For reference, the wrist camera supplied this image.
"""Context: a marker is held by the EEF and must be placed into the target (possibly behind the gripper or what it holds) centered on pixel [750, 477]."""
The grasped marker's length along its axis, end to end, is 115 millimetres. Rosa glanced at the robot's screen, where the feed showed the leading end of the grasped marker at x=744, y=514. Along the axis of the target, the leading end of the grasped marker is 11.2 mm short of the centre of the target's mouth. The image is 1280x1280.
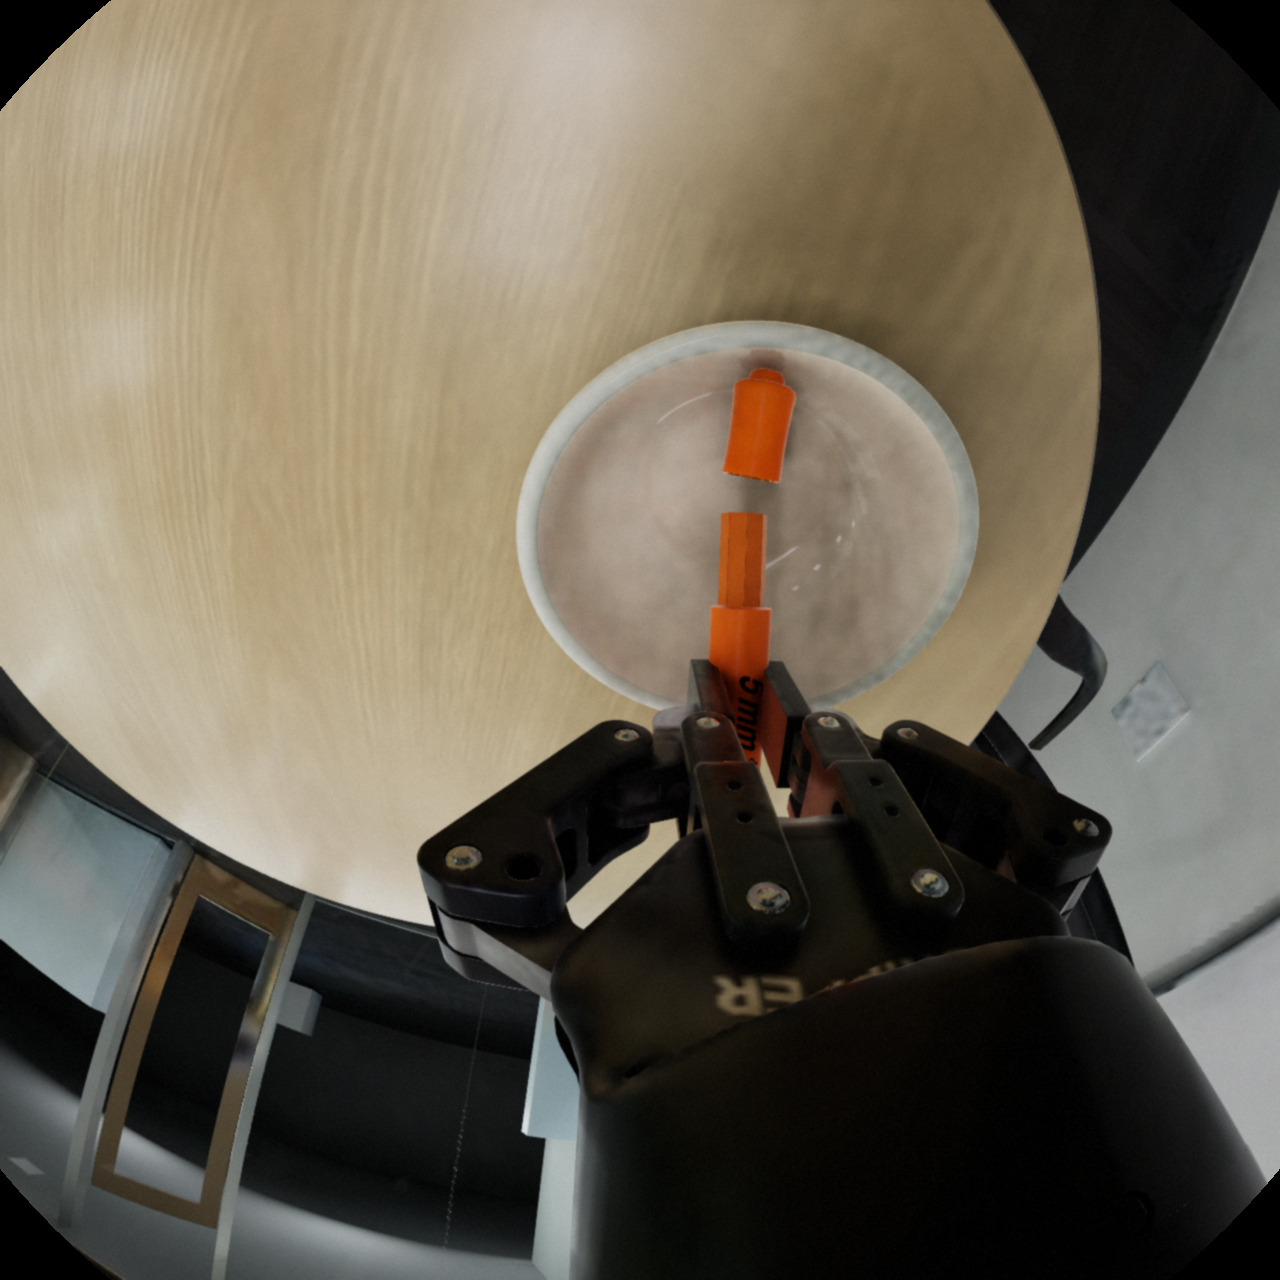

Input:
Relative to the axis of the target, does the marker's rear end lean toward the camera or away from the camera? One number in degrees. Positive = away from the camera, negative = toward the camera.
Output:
-7
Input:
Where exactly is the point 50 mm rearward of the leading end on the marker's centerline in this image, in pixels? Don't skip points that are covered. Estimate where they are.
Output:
x=736, y=684
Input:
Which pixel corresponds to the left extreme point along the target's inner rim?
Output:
x=726, y=472
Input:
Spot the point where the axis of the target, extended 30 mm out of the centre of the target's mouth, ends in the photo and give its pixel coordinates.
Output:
x=733, y=574
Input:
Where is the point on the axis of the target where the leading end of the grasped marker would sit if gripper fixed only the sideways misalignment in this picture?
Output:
x=744, y=514
